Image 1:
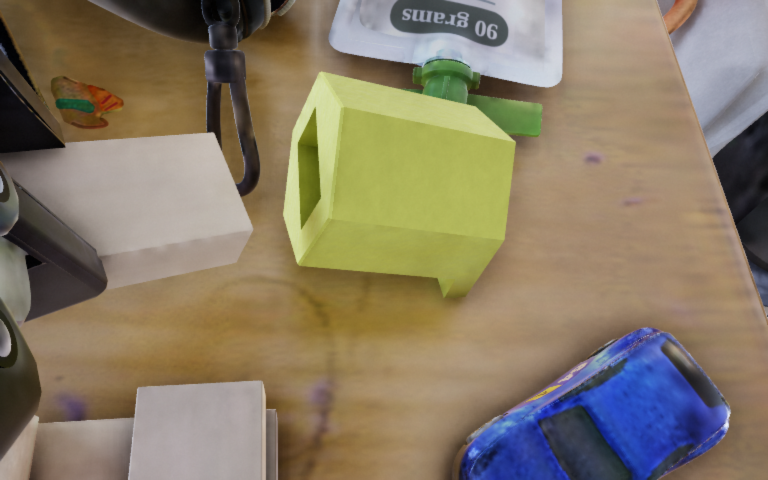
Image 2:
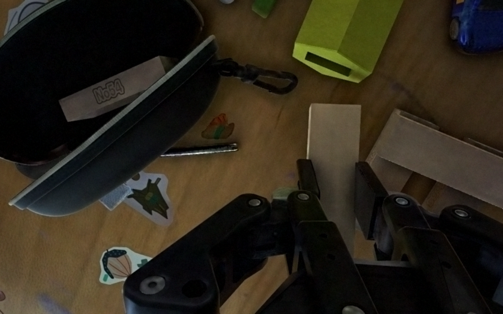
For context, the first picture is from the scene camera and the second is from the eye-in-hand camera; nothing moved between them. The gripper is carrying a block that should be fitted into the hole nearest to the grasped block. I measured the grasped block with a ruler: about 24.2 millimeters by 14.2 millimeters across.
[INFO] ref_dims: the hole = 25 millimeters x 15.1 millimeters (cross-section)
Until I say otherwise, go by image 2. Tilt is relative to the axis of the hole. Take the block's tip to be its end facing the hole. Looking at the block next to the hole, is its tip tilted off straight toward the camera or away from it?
Its tip is tilted off away from the camera.

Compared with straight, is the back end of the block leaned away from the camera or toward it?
Toward the camera

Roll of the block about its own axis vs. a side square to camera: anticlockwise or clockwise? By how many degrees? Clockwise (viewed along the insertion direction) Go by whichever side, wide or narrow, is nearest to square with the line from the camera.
7.6 deg clockwise

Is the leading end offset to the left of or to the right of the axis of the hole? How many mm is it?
11 mm right

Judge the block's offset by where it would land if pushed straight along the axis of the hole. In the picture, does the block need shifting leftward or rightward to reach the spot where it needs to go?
It needs shifting leftward.

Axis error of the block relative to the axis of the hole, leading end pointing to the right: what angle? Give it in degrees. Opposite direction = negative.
-20.0

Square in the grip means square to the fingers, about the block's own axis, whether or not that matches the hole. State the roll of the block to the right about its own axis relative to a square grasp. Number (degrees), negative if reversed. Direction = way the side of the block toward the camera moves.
-3.5

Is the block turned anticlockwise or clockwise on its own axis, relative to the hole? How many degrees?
2.9 deg anticlockwise

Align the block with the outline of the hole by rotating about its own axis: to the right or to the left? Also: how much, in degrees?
2.9 deg right

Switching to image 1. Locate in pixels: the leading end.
(225, 198)

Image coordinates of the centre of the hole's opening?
(308, 168)

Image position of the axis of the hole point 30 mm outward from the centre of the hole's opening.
(172, 147)

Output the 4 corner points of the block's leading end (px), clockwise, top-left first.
(214, 131), (254, 229), (236, 263), (200, 171)

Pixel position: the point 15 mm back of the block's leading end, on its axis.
(152, 208)

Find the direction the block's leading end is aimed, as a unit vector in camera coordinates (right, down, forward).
[0.80, -0.17, 0.58]

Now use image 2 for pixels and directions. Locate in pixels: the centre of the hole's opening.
(328, 64)

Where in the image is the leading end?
(334, 106)

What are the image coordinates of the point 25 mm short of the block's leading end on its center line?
(331, 154)

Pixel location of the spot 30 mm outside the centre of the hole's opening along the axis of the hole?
(305, 118)

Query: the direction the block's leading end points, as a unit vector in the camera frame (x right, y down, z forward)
[0.06, -1.00, 0.03]

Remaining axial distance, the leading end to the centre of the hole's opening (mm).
19 mm

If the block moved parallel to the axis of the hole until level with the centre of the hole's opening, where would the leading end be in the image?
(348, 72)

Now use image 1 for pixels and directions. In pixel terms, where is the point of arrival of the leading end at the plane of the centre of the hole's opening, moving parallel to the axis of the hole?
(310, 209)

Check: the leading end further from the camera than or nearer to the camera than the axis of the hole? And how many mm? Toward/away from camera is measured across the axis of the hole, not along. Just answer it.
6 mm nearer

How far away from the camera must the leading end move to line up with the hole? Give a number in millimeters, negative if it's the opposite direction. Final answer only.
6
